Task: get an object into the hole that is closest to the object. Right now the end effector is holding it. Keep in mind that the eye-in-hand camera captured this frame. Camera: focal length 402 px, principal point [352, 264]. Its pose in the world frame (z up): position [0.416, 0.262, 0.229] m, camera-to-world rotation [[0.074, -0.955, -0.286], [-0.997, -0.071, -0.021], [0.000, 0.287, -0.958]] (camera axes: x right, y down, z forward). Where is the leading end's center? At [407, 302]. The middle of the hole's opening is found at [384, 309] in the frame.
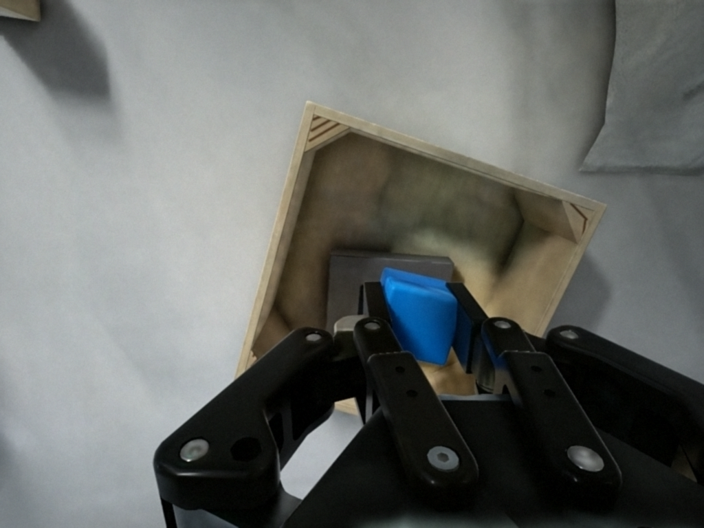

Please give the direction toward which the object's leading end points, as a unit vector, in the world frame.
[-0.05, 0.03, -1.00]
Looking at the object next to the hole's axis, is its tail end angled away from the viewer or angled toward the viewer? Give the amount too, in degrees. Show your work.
If it were straight, the object would be seen about 23° from end-on
It's seen about 22° from end-on
Its tail end leans 23 - 22 = 1° toward the viewer, so its leading end points away from the viewer
Final answer: Toward, 1°
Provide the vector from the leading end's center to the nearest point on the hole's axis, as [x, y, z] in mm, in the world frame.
[-21.9, 4.9, 0.0]
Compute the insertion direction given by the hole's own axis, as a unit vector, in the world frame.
[0.00, 0.00, -1.00]
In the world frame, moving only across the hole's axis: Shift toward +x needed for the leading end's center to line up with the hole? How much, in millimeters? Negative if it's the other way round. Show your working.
Move to the right ≈ -11.9 mm, along [0.33, -0.94, 0.00]
Move away from the viewer ≈ 19.0 mm, along [-0.94, -0.33, 0.00]
x: -11.9 × 0.33 + 19.0 × -0.94 = -21.8 mm
Final answer: -21.8
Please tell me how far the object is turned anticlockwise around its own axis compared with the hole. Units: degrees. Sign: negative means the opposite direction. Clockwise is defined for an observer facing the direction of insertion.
-9
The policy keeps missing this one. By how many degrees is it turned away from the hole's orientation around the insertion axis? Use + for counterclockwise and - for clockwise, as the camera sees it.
-9°
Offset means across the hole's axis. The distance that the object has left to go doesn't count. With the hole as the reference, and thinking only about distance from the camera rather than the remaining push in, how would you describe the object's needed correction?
Further from the camera
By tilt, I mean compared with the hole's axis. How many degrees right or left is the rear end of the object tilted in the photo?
2° right.
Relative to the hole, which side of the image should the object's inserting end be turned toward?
Right
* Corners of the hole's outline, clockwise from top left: [360, 284], [414, 288], [408, 334], [356, 330]
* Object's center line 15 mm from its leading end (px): [413, 314]
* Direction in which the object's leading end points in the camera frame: [-0.03, -0.24, 0.97]
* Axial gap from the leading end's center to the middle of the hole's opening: 41.4 mm
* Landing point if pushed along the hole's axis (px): [397, 273]
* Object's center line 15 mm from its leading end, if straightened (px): [411, 315]
